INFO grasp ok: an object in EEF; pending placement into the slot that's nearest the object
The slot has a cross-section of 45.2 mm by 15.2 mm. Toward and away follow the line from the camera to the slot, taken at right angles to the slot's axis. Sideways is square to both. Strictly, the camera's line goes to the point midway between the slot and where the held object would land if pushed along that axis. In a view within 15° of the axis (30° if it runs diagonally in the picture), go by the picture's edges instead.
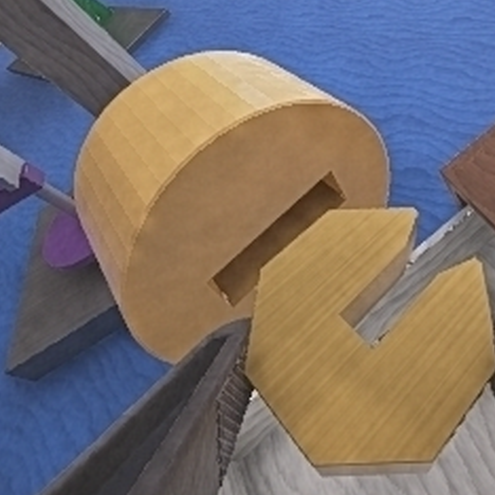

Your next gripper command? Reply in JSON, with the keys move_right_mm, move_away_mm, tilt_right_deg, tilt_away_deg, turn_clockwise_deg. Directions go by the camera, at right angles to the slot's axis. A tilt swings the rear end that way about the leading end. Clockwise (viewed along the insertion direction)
{"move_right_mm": -0.3, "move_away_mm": 25.5, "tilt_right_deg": 0, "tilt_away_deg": -14, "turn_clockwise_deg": -8}
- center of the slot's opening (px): (283, 237)
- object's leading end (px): (300, 253)
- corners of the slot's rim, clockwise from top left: (205, 283), (330, 170), (346, 199), (233, 307)
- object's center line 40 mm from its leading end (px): (445, 400)
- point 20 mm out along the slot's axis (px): (322, 277)
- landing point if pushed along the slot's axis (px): (238, 189)
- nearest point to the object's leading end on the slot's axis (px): (344, 299)
